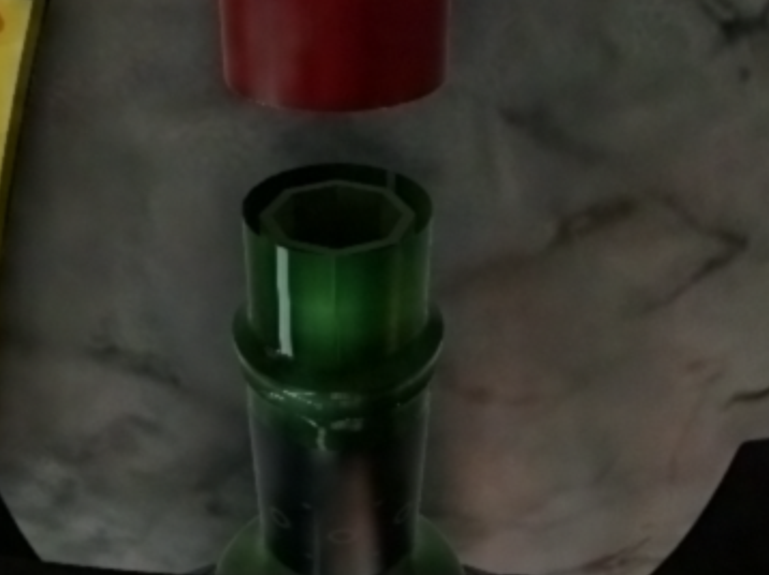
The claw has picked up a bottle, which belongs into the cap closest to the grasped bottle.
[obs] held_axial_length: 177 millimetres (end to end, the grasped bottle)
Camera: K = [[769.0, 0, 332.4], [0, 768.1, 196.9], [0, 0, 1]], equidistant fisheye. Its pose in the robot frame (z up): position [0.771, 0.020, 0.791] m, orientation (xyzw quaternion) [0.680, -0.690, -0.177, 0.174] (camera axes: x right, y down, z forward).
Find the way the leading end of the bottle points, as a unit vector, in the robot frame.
[1.00, 0.00, -0.01]

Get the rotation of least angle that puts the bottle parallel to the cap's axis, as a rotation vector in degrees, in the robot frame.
[0, -1, 0]

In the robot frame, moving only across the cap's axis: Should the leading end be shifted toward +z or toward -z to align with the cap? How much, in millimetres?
1.6 mm +z

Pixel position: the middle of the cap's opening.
(336, 70)

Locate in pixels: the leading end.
(337, 204)

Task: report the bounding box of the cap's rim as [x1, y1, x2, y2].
[229, 39, 444, 111]

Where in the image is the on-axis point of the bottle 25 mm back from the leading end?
(338, 367)

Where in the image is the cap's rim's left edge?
(228, 72)

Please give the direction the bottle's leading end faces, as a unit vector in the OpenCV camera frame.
[-0.01, -0.88, -0.47]

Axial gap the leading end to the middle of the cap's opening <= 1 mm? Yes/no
no

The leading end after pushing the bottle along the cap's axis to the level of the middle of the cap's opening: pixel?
(335, 65)

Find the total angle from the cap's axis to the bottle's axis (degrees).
1
